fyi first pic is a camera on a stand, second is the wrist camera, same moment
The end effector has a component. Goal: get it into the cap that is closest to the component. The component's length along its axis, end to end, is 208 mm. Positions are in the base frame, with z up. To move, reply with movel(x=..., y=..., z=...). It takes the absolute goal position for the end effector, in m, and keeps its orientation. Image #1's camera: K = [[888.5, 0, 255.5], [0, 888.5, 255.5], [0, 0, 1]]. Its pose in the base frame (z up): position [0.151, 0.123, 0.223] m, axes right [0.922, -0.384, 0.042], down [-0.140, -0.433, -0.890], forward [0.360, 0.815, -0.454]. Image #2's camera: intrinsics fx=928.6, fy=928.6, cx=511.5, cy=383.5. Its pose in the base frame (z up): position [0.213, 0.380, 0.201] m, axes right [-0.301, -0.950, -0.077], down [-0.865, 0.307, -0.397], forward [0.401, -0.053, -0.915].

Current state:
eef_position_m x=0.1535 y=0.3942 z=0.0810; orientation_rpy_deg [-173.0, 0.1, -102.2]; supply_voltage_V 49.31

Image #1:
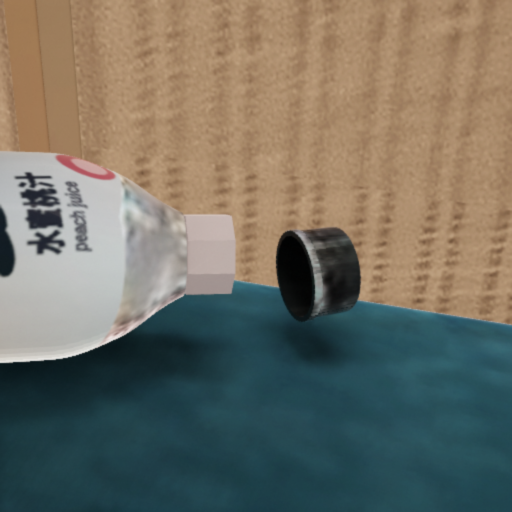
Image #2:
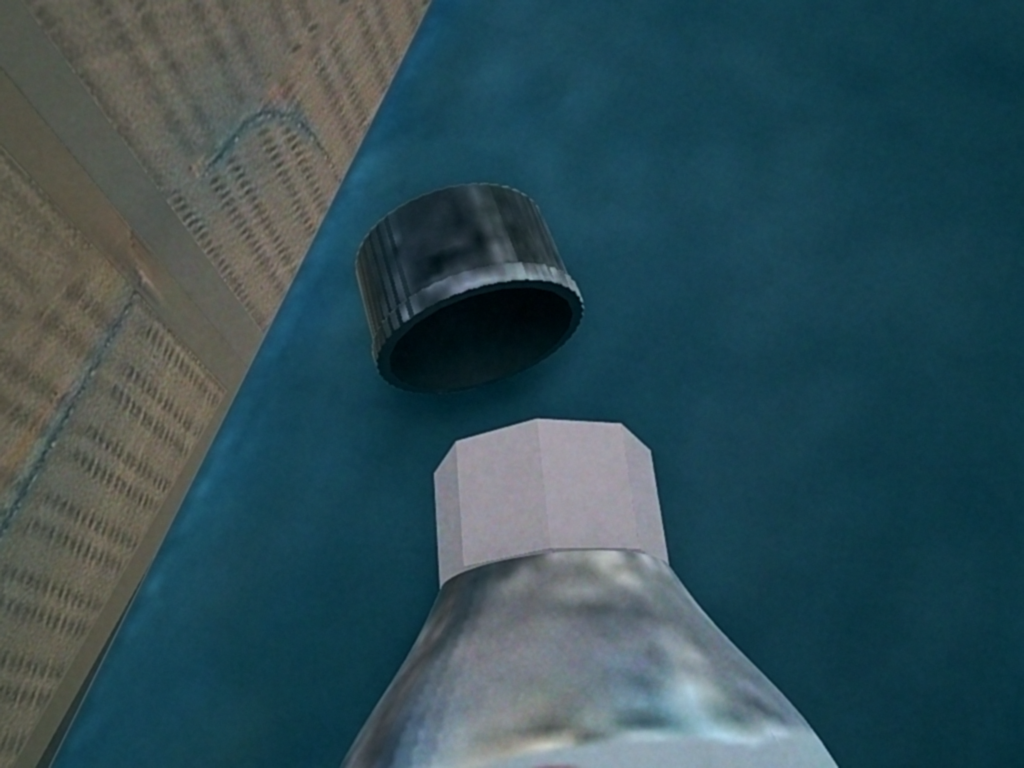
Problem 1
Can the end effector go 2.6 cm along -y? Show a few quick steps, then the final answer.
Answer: Now at x=0.1535 y=0.3942 z=0.0810
Move by x=0.0000 y=-0.0260 z=0.0000
x: 0.1535 + 0.0000 = 0.1535
y: 0.3942 - 0.0260 = 0.3682
z: 0.0810 + 0.0000 = 0.0810
So: movel(x=0.1535, y=0.3682, z=0.0810)

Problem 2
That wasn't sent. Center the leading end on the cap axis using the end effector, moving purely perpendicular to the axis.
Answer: movel(x=0.1535, y=0.3959, z=0.0670)
